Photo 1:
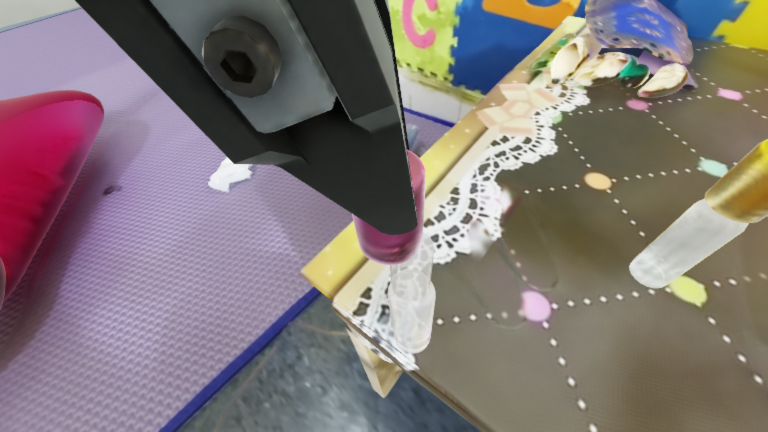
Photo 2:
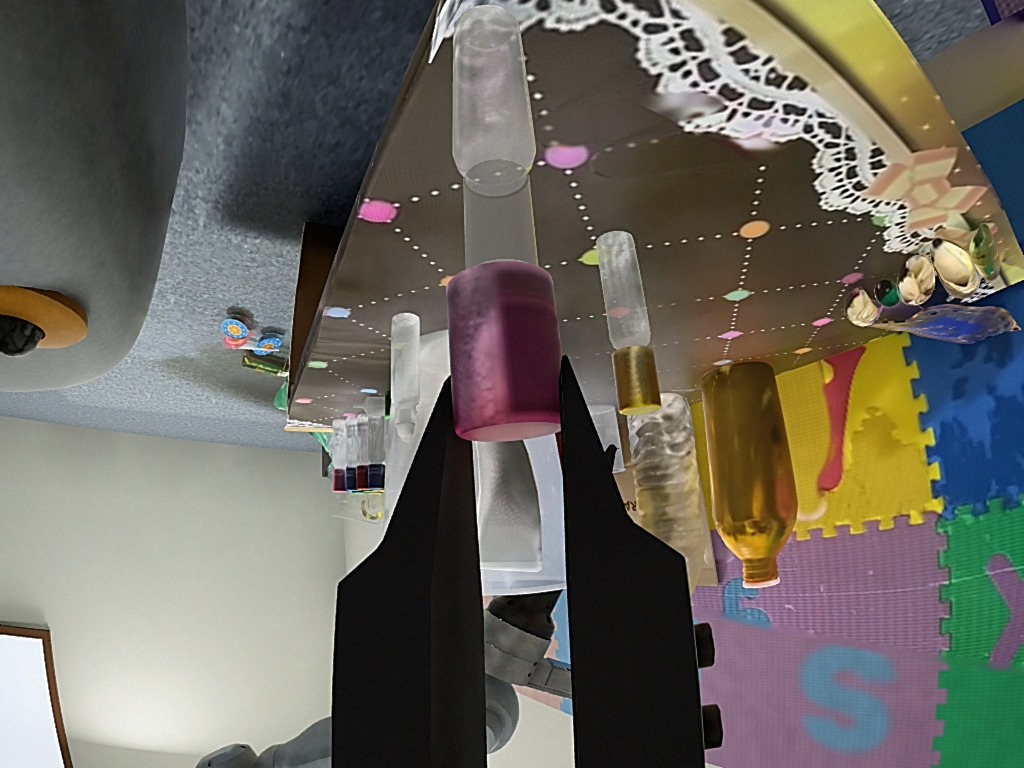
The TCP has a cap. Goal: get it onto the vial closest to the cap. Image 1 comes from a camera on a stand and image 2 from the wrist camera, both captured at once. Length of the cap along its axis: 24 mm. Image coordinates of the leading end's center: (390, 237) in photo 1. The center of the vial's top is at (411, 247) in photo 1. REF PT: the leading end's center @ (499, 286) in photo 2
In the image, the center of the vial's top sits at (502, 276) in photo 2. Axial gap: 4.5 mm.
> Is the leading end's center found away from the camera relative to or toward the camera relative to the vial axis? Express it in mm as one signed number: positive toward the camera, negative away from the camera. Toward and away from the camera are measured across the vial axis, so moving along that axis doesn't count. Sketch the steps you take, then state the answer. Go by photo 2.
Photo 2: leading end at (499, 286), vial at (502, 276)
Photo 1: leading end at (390, 237), vial at (411, 247)
Let g be the gap along the axis, d the offset away from photo 2's camera, and s the offset to the right in photo 2
s ≈ -0.6 mm
In photo 2 it looks 1.5 mm out along the axis: 0.89 g + 0.46 d = 1.5
In photo 1 it looks -5.5 mm across the axis (right is positive): 0.99 d + 0.12 s = -5.5
Solving: g = 4.5 mm, d = -5.5 mm
Answer: 5.5
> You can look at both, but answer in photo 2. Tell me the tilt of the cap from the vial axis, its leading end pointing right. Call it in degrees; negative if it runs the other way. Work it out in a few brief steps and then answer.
Leading end at (499, 286)
20 mm back along its center line: (510, 409)
If it were straight, that would be at (507, 409)
The difference has a component of 3.7 px right
At about 6.86 px/mm, that's 3.7 / 6.86 = 0.5 mm
Its tail end leans asin(0.5 / 20) = 1° that way, so its leading end points left
Answer: -1
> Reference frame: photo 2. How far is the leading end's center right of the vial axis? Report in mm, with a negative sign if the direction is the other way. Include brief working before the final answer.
Leading end at (499, 286), vial at (502, 276)
Gap along the axis ≈ 4.5 mm
Pushed straight on, it lands at (497, 261)
Its miss has a component of 3.5 px left
Scale that way ≈ 6.01 px/mm
Offset = 3.5 / 6.01 = 0.6 mm
Answer: -0.6
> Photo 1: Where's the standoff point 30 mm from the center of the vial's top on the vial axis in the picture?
(412, 164)
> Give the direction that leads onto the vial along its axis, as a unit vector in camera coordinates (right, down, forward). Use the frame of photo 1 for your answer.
[0.06, 0.62, 0.78]
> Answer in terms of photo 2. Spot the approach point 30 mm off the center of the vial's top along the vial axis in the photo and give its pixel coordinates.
(513, 452)
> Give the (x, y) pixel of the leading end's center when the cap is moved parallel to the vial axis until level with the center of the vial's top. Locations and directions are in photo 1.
(390, 246)
